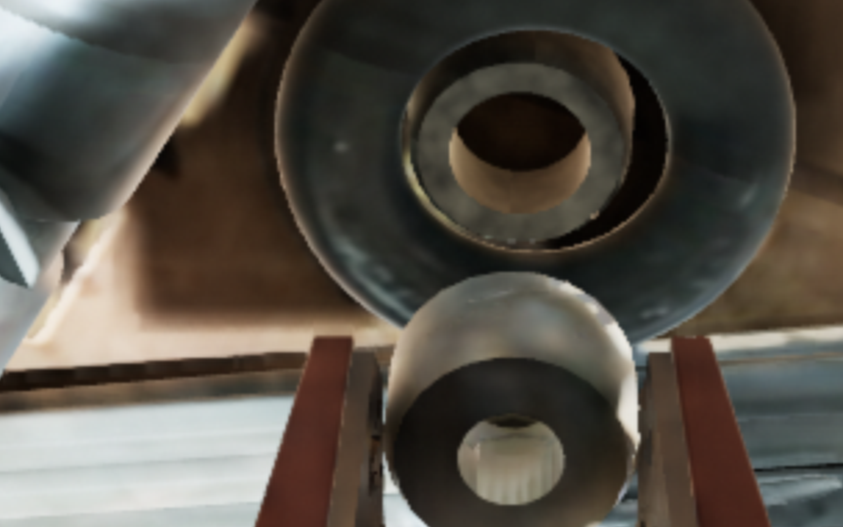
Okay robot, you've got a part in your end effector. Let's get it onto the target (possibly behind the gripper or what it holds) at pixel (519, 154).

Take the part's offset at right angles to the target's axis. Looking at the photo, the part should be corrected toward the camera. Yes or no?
Yes
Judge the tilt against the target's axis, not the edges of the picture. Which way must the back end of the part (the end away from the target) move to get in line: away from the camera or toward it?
Away from the camera
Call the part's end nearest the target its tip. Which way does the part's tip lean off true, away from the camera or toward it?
Away
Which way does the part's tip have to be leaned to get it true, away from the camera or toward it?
Toward
